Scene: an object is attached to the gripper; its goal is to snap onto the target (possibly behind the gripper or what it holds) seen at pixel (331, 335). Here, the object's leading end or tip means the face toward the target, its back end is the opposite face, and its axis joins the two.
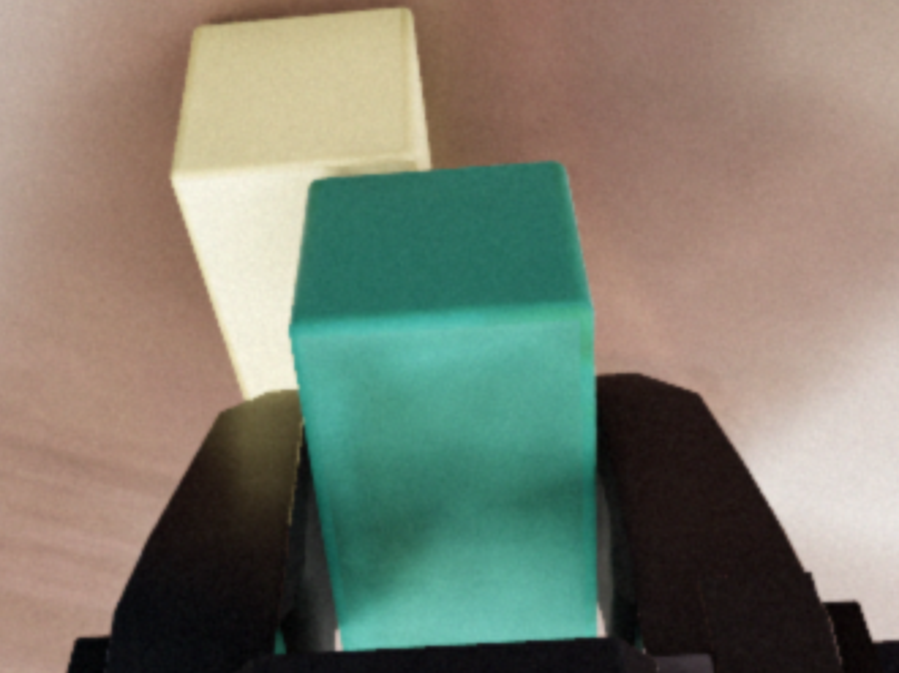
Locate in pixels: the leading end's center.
[453, 378]

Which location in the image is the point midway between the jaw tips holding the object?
[456, 431]

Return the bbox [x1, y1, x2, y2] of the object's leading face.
[305, 155, 575, 558]

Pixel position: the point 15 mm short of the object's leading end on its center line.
[457, 460]

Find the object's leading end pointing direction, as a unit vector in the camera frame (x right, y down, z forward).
[0.00, -0.55, 0.83]

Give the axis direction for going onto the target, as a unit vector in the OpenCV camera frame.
[-0.01, -0.74, 0.68]

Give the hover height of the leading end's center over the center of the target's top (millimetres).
9 mm

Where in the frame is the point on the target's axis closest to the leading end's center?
[329, 391]

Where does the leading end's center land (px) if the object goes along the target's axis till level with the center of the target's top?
[451, 322]

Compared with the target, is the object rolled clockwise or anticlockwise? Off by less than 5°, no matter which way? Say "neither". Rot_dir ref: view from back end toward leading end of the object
neither

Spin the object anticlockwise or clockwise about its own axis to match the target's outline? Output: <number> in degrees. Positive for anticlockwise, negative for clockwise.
1

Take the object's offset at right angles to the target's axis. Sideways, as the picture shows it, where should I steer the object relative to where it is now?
Further left

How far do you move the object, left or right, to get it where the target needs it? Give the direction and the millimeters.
16 mm left

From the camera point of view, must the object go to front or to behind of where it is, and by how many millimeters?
To behind, 3 mm

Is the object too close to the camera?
Yes.

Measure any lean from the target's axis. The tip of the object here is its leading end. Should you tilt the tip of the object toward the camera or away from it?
toward

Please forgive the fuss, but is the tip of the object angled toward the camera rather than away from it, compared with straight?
No

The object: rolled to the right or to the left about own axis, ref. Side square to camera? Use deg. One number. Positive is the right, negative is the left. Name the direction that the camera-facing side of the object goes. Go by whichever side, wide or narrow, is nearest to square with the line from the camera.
-2
